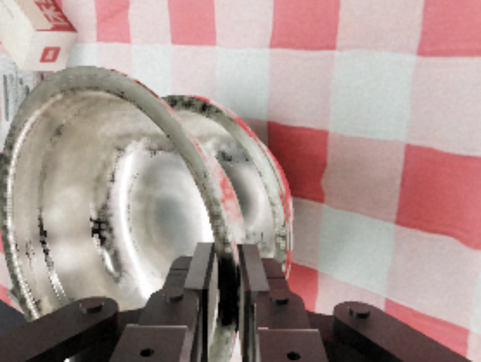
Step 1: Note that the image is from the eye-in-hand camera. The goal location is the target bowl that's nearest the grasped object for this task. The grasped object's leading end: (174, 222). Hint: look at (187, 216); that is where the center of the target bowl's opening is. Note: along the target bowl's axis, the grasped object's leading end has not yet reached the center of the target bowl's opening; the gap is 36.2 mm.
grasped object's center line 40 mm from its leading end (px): (100, 246)
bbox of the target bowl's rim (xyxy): [120, 107, 275, 319]
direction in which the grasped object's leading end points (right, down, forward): [0.58, -0.14, 0.80]
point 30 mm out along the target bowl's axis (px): (144, 232)
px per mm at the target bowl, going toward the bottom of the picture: 1.8
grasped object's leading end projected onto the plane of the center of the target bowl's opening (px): (227, 202)
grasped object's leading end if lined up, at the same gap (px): (134, 235)
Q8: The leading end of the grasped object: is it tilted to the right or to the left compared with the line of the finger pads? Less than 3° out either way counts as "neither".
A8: right
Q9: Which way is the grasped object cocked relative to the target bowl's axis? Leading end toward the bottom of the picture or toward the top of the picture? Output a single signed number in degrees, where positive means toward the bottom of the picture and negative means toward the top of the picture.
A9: +2
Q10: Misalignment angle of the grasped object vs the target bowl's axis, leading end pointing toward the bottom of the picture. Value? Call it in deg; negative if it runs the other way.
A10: +2
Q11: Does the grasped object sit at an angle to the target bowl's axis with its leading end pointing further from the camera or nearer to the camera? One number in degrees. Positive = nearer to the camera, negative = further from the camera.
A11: -5
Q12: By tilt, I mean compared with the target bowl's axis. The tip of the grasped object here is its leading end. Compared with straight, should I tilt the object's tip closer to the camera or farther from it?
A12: Closer to the camera.
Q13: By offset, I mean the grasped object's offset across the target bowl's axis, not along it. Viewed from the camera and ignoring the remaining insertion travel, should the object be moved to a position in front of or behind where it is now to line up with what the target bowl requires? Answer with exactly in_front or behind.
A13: behind
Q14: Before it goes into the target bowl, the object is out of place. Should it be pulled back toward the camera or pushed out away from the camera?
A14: Pushed out
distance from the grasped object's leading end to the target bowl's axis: 0.0328 m
